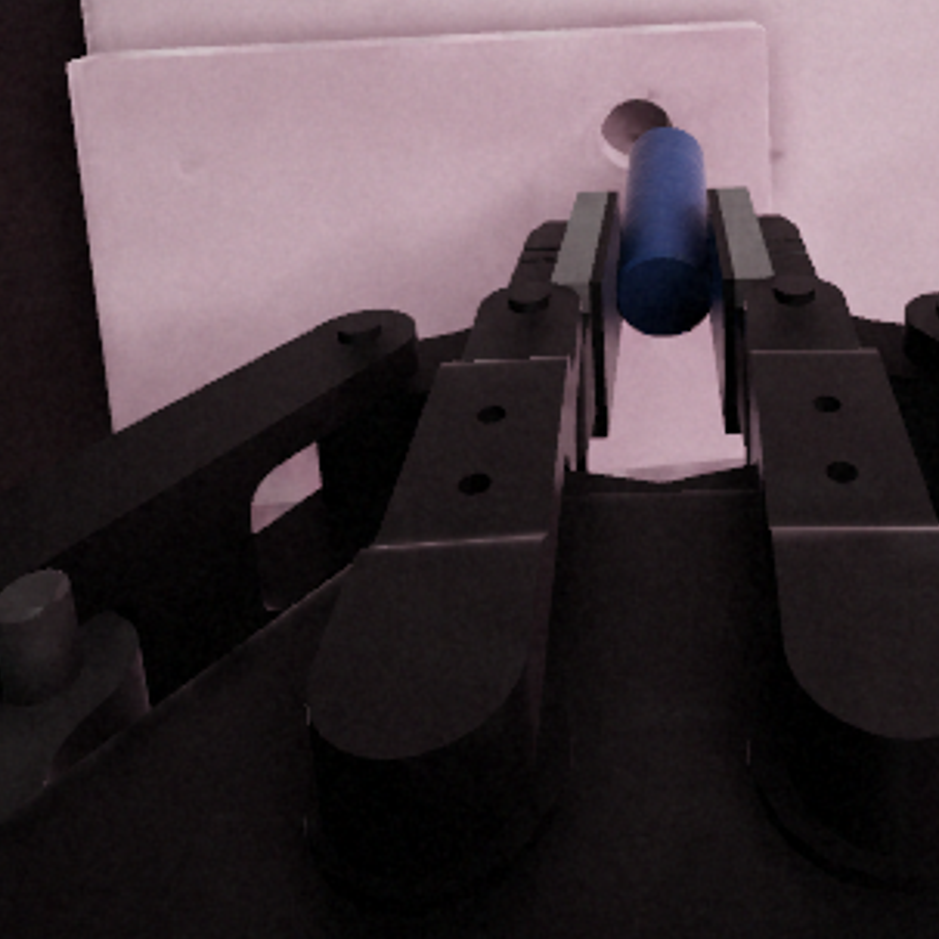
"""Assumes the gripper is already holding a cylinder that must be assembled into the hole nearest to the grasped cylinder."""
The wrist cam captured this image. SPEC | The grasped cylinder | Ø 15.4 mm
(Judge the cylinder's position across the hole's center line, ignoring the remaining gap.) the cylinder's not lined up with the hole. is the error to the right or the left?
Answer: to the right
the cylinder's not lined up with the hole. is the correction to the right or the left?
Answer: to the left
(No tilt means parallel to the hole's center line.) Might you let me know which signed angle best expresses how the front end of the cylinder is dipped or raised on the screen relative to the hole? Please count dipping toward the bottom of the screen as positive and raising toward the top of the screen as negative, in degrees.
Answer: -11.0°
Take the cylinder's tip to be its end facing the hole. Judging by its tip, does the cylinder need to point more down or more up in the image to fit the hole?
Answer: down
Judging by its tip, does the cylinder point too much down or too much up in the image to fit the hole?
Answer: up
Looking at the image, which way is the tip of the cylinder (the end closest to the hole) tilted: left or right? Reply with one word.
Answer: right
